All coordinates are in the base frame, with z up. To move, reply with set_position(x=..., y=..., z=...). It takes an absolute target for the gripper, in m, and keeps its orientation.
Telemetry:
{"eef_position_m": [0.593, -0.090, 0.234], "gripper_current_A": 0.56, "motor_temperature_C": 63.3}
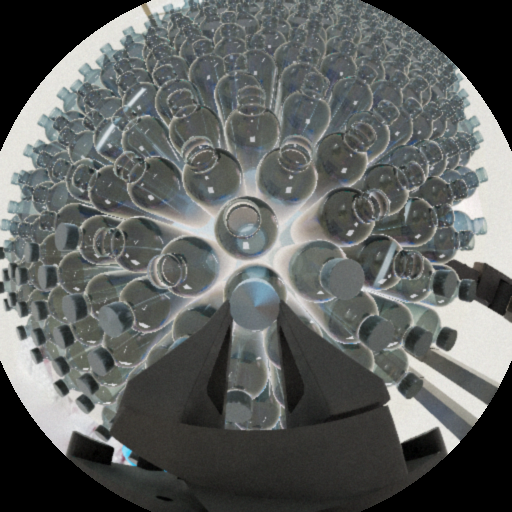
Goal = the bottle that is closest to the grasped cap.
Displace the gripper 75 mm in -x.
set_position(x=0.518, y=-0.090, z=0.234)
